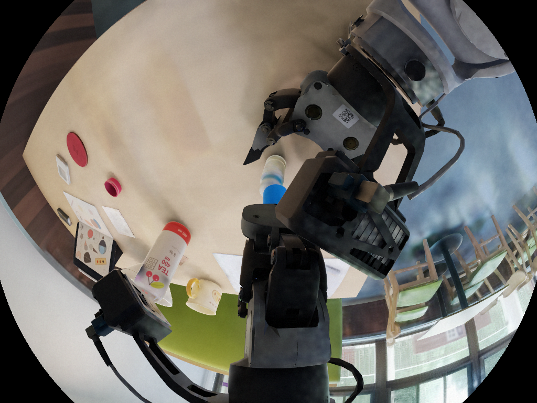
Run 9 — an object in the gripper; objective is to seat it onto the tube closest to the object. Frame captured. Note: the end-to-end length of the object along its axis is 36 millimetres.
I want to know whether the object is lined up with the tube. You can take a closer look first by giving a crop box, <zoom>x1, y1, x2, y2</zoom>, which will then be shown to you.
<zoom>250, 140, 350, 240</zoom>
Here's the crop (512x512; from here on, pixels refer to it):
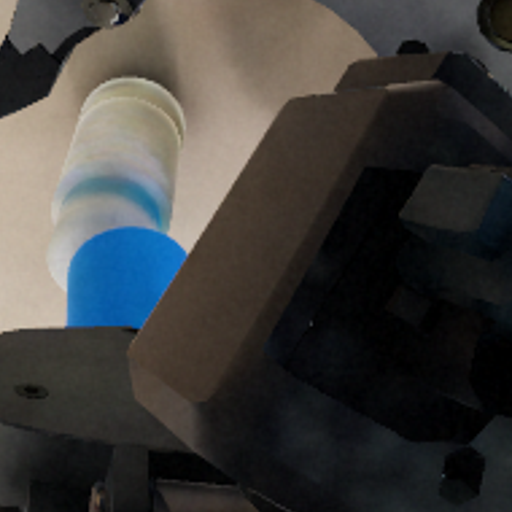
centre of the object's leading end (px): (130, 276)
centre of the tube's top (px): (99, 265)
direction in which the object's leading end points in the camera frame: [0.00, -0.67, 0.74]
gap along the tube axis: 5.0 mm
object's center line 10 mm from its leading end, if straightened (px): (123, 308)
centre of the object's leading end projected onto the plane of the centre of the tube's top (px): (133, 260)
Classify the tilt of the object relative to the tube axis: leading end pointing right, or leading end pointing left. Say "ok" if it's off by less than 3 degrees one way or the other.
left
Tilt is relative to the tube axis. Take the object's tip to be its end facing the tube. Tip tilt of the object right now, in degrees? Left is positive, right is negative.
+8°
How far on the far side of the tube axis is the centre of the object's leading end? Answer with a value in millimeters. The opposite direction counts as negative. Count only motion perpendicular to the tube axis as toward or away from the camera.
-3.1
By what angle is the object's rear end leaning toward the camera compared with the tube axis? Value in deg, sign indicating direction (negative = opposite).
-1
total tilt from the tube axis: 8 degrees
